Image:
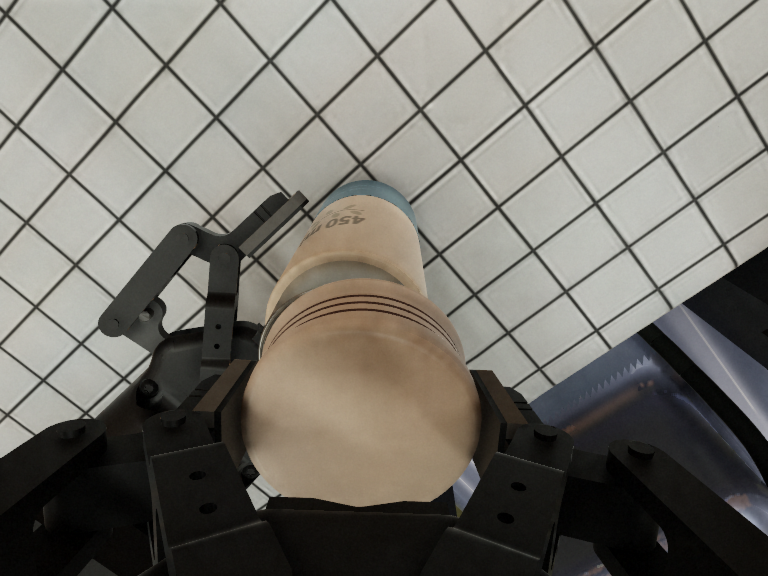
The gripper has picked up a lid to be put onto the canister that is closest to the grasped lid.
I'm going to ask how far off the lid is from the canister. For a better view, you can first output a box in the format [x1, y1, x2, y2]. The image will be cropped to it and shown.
[160, 180, 500, 520]
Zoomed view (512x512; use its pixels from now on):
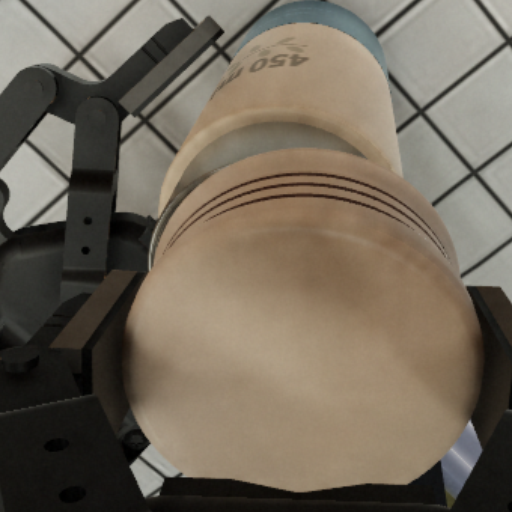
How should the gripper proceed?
Tilt the lid's rear end 2° left, pivoting on its leading end. Move the lid 7.6 mm left and 3.4 mm farther from the camera. Then guide it straight on.
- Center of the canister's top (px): [273, 276]
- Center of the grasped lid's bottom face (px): [307, 288]
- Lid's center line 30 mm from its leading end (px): [303, 380]
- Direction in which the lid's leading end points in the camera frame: [-0.02, -0.38, 0.92]
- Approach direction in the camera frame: [0.02, -0.38, 0.92]
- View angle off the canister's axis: 32°
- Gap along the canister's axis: 8.3 mm
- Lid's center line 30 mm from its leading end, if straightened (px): [297, 379]
